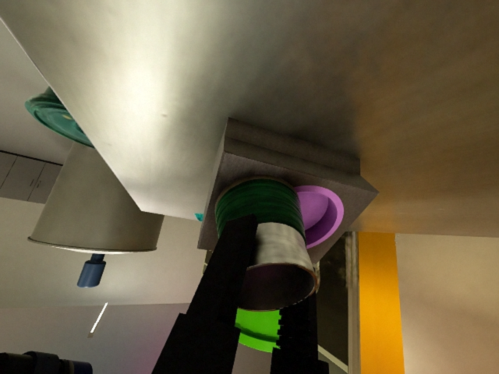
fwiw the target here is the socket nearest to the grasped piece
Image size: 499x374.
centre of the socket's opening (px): (297, 223)
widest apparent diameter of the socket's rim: 81 px
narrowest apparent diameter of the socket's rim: 54 px
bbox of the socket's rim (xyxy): [258, 191, 337, 248]
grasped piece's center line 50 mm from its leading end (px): (268, 283)
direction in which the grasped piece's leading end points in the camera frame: [-0.07, -0.57, 0.82]
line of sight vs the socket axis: 50 deg
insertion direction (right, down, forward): [-0.08, -0.57, 0.82]

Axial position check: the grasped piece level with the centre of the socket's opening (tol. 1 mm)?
yes
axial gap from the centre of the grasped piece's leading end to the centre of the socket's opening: 0.5 mm
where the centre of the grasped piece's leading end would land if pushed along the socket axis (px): (257, 209)

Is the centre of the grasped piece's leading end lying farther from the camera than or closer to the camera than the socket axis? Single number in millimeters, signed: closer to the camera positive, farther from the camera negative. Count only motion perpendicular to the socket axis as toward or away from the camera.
25.0

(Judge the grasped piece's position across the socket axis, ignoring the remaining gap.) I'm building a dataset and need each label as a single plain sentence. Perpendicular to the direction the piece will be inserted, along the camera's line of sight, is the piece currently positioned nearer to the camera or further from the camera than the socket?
It is positioned nearer to the camera.

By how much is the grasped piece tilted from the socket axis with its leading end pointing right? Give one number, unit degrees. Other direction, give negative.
1
